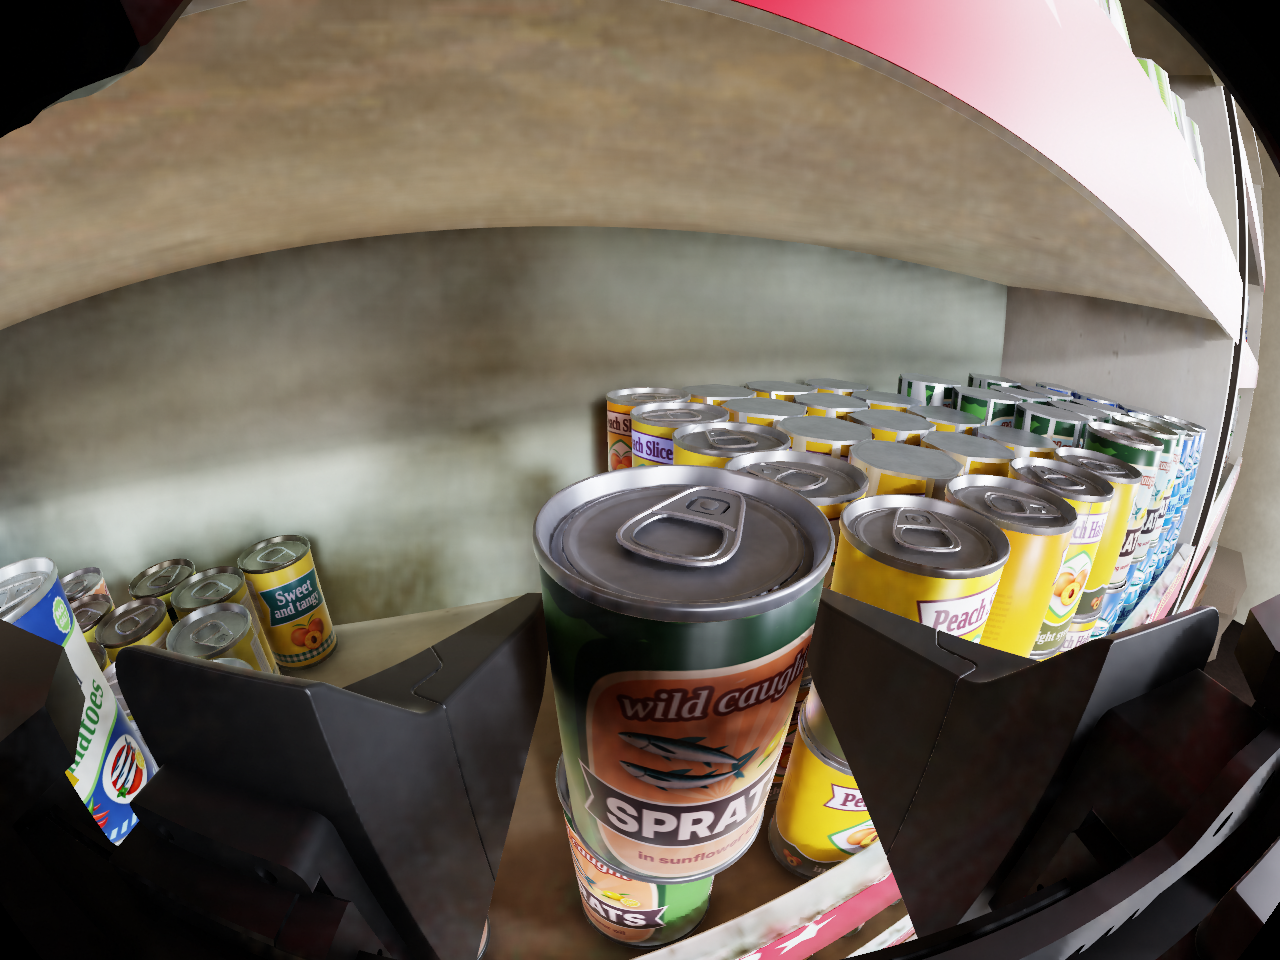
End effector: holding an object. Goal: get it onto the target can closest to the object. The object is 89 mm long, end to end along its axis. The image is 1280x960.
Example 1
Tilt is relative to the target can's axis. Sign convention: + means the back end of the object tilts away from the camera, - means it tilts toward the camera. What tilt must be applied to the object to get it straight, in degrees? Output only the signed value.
+2.9
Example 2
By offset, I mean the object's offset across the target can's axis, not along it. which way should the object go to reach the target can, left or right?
left
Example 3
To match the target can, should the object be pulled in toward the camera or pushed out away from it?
Pushed out
